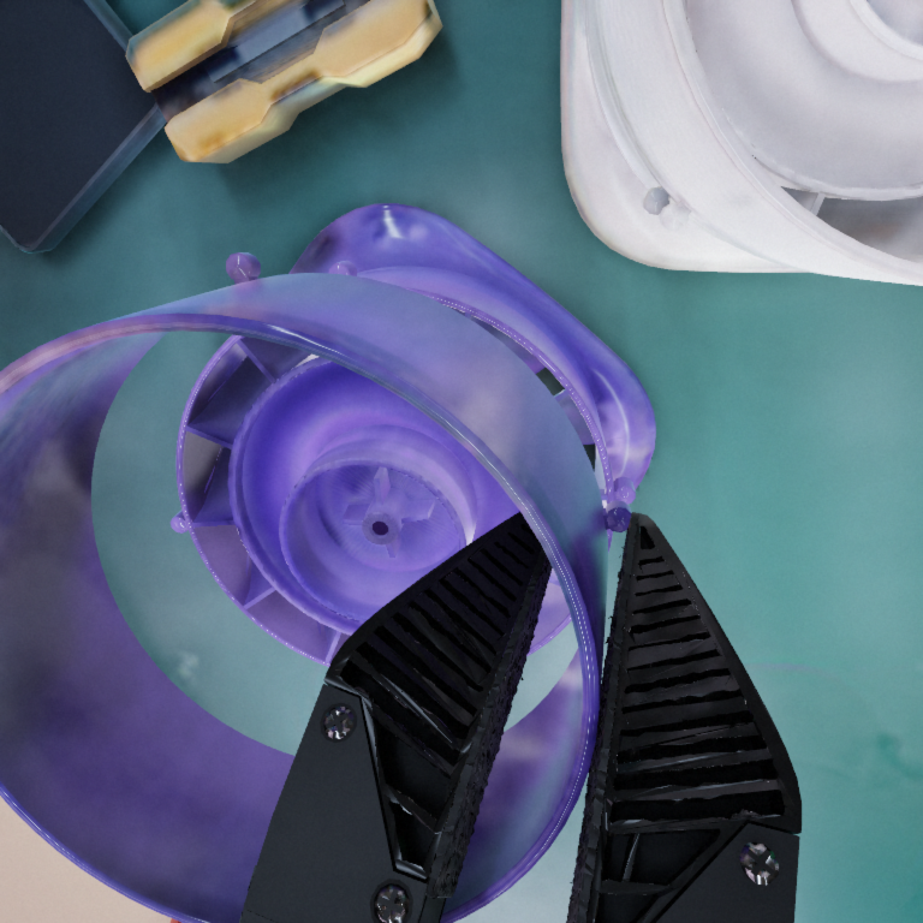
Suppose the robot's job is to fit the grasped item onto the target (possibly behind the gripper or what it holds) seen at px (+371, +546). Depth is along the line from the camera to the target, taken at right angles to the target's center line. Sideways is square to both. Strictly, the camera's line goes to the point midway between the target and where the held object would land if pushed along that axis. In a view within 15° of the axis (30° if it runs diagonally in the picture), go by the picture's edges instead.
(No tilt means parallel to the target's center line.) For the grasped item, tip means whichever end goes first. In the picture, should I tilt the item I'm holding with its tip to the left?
Yes
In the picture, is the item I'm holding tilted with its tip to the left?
No
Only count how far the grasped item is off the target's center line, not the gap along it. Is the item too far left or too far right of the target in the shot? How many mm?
Left, 7.6 mm
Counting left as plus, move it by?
-7.6 mm
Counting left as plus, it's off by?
7.6 mm
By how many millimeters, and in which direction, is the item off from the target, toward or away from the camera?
3.5 mm toward the camera
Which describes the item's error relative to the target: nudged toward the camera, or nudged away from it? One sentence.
It's nudged toward the camera.
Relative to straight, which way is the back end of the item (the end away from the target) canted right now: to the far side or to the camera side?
Camera side
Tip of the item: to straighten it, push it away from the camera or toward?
Toward
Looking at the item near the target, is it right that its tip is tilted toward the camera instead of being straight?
No
